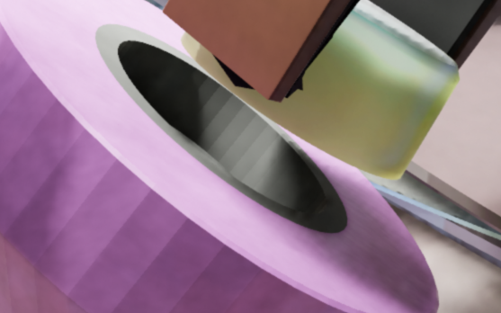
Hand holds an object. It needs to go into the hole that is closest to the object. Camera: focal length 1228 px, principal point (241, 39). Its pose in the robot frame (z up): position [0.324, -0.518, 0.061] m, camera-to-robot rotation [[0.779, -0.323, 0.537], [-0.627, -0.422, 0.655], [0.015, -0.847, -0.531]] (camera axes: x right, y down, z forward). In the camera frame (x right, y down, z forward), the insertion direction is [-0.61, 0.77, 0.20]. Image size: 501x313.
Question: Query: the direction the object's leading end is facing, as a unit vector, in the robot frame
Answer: [-0.60, 0.07, -0.80]
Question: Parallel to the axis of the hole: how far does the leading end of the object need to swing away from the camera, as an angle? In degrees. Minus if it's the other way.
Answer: 2.4
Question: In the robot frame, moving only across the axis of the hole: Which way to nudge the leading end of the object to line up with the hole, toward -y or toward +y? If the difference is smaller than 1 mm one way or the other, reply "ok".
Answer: +y
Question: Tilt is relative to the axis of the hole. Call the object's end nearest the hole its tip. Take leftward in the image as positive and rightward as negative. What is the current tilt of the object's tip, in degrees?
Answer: -6.5°
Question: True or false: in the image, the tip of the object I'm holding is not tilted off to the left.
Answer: True
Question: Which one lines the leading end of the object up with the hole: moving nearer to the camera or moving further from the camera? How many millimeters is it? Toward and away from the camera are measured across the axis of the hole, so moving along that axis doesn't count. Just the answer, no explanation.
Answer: 4.1 mm further
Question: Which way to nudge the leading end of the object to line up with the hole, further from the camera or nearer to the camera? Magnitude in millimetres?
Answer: 4.1 mm further
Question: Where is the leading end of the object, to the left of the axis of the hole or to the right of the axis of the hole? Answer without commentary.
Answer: Right
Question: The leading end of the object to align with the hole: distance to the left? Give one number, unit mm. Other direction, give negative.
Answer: 7.8
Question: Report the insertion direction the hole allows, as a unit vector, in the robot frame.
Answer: [-0.62, 0.18, -0.77]
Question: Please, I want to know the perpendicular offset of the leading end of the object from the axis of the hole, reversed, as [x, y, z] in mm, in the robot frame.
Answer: [-0.1, 8.5, 2.1]
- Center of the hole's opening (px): (223, 124)
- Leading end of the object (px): (291, 104)
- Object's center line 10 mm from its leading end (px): (319, 60)
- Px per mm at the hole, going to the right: 5.2
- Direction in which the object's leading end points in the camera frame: [-0.52, 0.84, 0.15]
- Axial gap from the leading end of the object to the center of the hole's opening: 12.3 mm
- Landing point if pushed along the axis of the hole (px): (251, 154)
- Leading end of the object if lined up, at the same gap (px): (262, 75)
